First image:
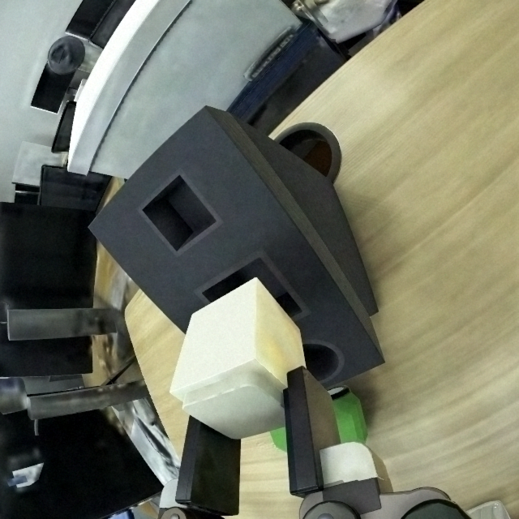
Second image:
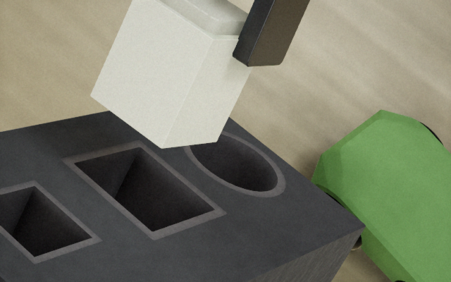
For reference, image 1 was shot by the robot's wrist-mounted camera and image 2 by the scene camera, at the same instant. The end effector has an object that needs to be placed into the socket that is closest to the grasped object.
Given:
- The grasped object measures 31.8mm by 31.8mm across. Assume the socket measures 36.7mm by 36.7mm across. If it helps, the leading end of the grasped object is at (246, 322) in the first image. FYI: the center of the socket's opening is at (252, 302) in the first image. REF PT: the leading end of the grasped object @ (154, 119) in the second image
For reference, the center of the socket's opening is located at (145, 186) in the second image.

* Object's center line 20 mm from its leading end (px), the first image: (244, 360)
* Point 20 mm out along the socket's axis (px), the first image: (246, 329)
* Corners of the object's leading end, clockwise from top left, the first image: (191, 313), (256, 276), (300, 329), (239, 358)
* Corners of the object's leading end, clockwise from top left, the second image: (89, 96), (147, 93), (216, 142), (161, 149)
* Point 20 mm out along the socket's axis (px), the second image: (170, 138)
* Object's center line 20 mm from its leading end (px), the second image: (179, 65)
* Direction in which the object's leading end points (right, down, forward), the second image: [-0.42, 0.85, 0.33]
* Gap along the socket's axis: 24.7 mm
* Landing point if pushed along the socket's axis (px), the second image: (123, 180)
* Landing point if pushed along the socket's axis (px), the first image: (253, 289)
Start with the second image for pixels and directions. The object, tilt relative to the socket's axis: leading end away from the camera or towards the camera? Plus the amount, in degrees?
6° towards
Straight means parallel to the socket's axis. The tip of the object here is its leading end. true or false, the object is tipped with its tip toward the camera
true
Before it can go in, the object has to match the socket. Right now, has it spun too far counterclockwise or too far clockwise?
clockwise
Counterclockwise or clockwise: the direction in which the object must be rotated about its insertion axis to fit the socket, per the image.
counterclockwise
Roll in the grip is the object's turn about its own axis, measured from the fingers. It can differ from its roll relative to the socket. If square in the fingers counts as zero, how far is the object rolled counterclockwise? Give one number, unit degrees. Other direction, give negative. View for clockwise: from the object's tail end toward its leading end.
0
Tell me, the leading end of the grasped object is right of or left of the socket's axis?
Left
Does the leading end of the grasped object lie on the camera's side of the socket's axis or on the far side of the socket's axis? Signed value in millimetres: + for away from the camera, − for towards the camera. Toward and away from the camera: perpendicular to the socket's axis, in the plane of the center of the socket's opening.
-2.7
